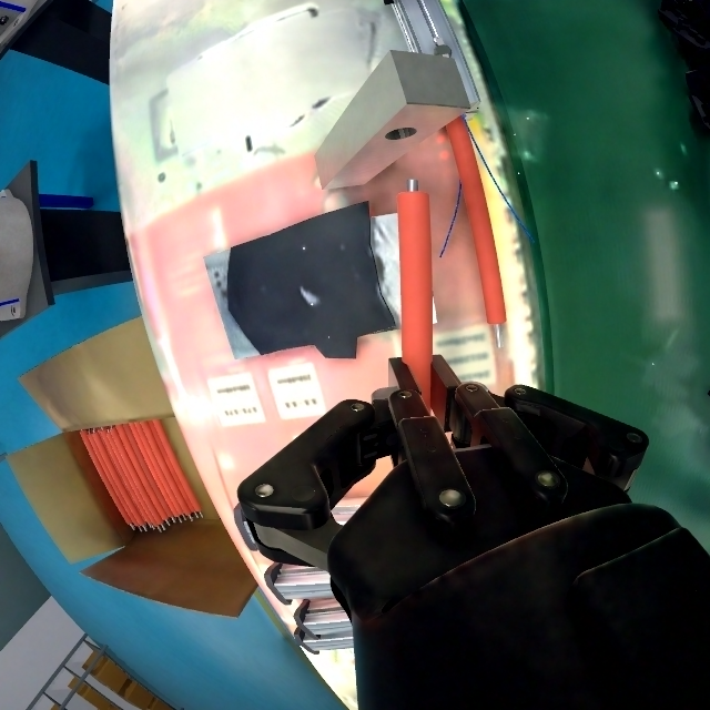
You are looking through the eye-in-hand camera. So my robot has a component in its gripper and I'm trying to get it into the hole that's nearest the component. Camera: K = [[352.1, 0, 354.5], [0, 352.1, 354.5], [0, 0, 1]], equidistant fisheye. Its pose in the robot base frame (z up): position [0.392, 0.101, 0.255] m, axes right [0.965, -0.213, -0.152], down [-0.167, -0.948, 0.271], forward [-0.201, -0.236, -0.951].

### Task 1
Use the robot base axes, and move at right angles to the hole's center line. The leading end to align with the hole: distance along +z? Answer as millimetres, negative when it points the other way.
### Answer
-3.7
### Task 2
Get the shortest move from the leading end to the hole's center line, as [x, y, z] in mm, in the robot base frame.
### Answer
[0.5, 0.0, -3.7]
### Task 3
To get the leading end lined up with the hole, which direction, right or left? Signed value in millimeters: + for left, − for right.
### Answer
-0.3
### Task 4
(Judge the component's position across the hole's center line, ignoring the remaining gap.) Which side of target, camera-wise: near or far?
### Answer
Near.
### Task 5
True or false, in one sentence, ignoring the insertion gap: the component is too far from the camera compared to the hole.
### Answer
False, it is not too far from the camera.
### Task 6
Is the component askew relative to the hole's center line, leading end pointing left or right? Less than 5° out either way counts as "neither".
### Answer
Right
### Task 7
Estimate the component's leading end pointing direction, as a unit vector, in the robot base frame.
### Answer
[0.17, 0.99, 0.01]
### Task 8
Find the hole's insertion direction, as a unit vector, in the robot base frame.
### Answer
[0.00, 1.00, 0.00]
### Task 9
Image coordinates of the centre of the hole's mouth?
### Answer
[400, 133]
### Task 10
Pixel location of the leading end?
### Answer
[412, 179]
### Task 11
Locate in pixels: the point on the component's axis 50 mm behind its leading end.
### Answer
[416, 288]
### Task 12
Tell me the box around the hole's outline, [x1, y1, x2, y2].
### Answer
[385, 127, 416, 139]
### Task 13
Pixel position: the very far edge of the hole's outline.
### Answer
[402, 138]
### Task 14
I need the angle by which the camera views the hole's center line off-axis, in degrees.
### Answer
70°
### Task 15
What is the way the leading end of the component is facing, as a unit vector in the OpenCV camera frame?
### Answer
[-0.05, -0.96, -0.28]
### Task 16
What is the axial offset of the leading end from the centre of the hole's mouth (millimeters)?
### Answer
24.4 mm
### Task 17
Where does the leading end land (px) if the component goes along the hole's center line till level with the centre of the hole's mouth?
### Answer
[399, 131]
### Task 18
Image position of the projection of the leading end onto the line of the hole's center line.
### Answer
[413, 181]
